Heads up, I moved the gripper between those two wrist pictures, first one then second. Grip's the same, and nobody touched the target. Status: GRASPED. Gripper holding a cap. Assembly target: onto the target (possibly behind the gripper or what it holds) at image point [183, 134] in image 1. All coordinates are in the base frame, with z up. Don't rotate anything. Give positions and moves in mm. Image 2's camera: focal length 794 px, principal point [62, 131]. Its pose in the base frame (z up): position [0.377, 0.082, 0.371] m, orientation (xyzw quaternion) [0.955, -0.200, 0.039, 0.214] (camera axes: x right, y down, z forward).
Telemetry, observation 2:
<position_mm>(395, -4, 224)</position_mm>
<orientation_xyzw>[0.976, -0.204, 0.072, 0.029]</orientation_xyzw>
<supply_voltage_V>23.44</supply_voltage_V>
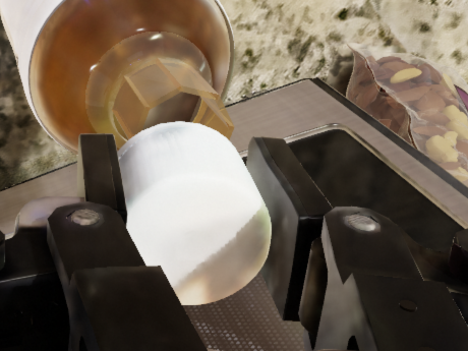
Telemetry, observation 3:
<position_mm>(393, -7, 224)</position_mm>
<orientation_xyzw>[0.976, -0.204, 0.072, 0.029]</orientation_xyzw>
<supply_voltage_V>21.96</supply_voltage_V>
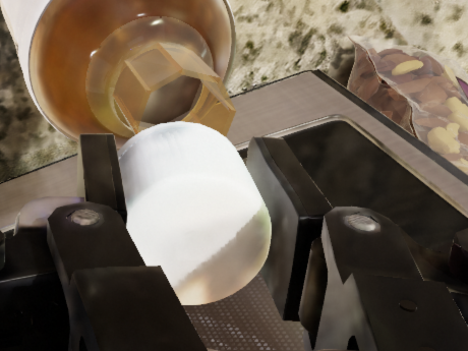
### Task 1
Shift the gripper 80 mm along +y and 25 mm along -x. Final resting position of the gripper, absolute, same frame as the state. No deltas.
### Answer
(368, 73, 224)
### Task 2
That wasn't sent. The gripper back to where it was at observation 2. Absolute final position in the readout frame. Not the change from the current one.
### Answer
(395, -4, 224)
